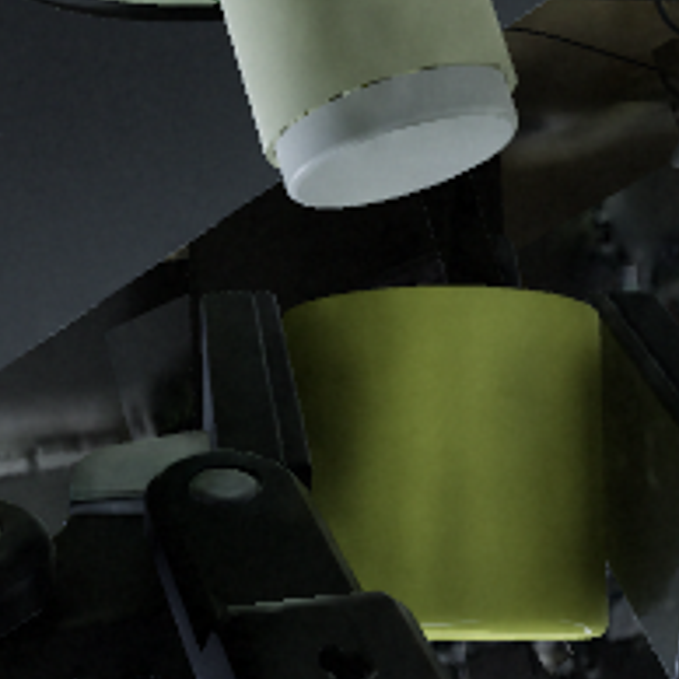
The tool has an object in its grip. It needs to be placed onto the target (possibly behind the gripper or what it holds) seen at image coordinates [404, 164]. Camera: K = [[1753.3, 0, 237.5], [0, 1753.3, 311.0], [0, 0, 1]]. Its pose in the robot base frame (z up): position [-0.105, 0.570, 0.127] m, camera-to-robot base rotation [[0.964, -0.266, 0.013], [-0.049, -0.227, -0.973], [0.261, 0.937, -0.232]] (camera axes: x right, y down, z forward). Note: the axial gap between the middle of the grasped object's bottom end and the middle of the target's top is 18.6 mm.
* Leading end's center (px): (438, 320)
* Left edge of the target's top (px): (289, 200)
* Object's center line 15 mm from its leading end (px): (440, 476)
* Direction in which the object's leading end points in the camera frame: [0.01, -0.98, 0.21]
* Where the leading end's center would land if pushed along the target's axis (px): (383, 142)
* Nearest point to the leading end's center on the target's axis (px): (457, 333)
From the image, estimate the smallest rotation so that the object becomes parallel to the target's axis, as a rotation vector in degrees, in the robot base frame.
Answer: [-1, 16, 0]
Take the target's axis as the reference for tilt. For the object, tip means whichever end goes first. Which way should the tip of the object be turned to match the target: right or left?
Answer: Left
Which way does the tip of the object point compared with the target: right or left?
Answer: Right
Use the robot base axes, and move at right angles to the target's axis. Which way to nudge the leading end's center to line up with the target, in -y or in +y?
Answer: -y
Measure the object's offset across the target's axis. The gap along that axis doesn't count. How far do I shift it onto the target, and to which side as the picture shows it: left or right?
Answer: 1 mm to the right
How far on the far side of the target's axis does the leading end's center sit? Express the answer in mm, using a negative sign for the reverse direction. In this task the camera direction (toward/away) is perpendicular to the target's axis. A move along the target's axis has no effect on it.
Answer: -9
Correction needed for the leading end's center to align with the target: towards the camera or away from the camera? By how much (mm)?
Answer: Away, 9 mm
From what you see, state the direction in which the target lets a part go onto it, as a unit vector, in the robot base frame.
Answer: [0.00, 0.00, -1.00]
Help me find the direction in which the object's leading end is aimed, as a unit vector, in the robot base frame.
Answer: [0.27, 0.02, -0.96]
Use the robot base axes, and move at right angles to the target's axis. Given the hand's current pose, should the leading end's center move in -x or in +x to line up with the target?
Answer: +x
